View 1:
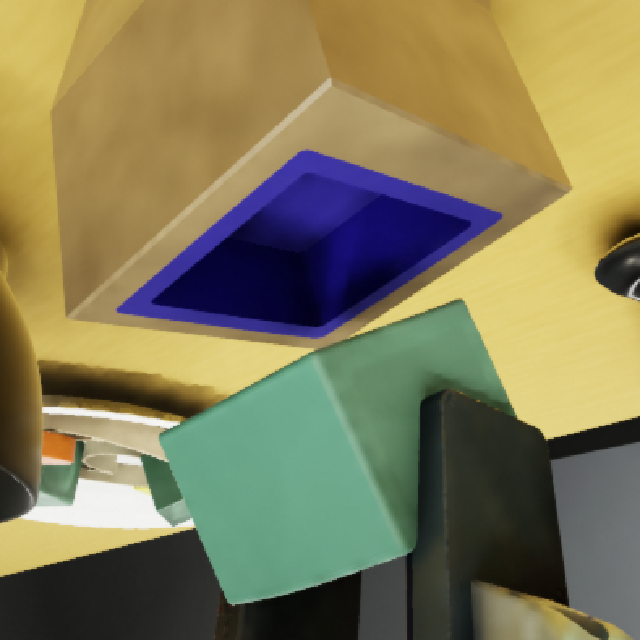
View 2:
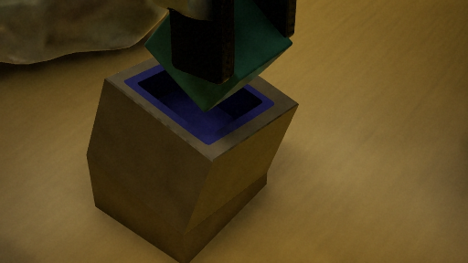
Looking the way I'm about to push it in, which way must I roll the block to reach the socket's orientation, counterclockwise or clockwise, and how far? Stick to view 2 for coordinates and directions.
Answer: Clockwise, 3°.
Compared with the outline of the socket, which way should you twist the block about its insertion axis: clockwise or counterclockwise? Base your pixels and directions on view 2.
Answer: Twist it clockwise.
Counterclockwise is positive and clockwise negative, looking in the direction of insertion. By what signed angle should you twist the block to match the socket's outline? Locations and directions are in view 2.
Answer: -3°
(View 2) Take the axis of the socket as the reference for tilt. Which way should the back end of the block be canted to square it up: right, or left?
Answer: It should be canted left.
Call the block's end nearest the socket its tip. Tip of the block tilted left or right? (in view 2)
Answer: Left
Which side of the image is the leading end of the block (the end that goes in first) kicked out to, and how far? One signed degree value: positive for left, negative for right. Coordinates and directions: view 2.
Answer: 16°
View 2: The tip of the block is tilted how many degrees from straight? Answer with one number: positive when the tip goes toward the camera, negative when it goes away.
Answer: -15°
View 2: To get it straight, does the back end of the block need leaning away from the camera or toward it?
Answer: Away from the camera
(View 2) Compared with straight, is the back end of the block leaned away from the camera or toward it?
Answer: Toward the camera
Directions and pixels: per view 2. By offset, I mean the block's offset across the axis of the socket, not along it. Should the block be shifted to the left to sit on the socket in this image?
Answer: No
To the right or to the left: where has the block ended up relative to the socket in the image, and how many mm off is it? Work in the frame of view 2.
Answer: To the left, 3.8 mm
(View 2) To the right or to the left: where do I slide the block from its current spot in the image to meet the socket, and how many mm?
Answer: To the right, 3.8 mm
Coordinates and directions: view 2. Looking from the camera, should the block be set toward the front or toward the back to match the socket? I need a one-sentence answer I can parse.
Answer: It should be set toward the back.
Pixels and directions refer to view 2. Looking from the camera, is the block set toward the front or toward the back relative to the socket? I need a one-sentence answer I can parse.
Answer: It is set toward the front.
